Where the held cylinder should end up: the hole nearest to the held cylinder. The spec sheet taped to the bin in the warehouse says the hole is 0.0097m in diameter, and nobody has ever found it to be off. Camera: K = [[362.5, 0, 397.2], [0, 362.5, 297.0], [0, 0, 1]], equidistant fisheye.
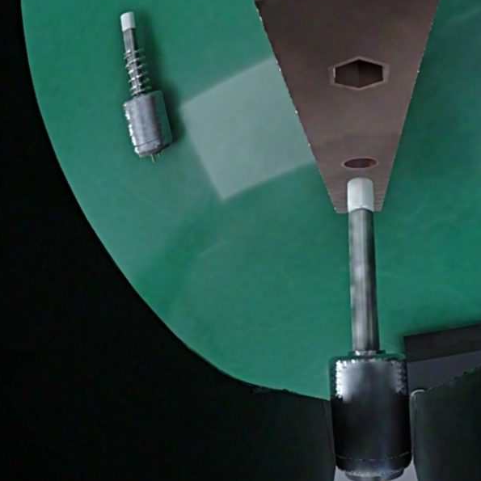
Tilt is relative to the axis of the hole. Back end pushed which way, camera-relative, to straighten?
Away from the camera.
